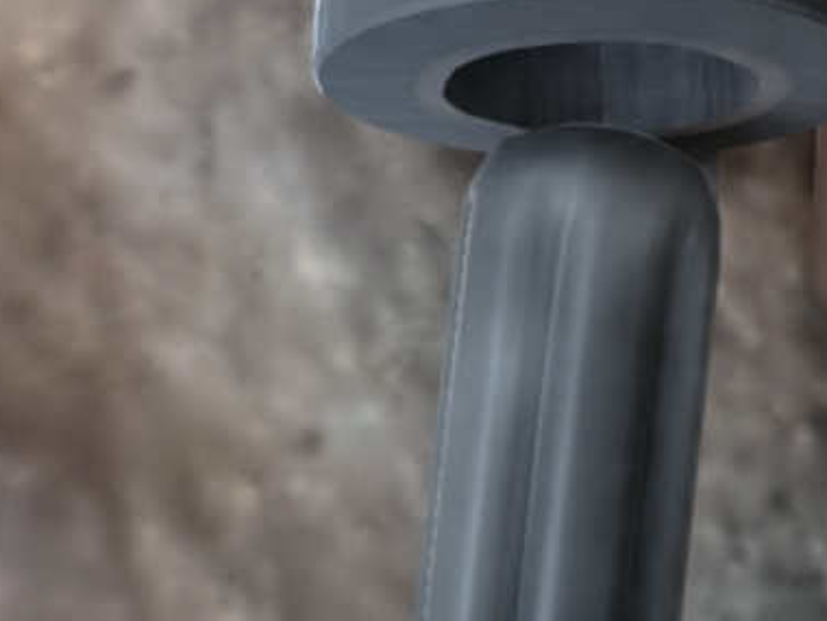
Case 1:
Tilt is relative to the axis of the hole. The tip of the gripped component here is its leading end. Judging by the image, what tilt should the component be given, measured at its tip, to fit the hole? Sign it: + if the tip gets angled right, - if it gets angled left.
-6°

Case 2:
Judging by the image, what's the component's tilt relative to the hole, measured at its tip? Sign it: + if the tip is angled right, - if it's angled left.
6°

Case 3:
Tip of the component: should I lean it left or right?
Left.

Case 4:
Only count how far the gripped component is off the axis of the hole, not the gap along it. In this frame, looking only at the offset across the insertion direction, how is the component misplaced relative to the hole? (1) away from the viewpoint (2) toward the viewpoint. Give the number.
1

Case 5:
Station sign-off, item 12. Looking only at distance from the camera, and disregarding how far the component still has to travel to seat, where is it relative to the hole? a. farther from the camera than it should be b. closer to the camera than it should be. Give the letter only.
a

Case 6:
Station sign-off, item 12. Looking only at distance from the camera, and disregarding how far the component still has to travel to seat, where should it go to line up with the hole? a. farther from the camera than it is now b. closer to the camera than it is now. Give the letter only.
b
